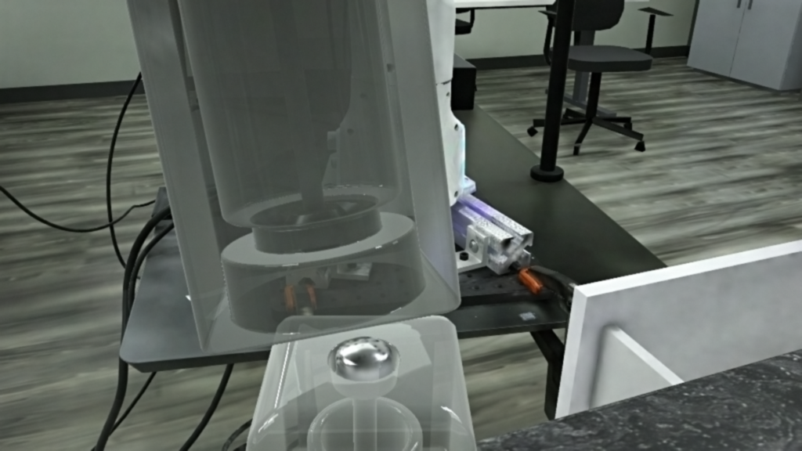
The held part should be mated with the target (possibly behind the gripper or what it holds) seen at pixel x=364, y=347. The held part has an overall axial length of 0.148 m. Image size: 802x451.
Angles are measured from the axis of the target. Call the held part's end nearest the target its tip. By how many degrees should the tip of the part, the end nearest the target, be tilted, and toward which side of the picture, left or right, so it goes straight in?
7° to the left
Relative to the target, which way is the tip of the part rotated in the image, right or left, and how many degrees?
Right, 7 degrees
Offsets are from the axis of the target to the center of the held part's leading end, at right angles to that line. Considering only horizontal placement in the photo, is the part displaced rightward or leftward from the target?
It's displaced leftward.
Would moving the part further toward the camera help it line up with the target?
No
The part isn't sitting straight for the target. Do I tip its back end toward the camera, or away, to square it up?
Toward
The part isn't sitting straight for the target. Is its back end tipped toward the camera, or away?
Away
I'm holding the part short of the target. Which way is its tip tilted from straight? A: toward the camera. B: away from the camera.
A
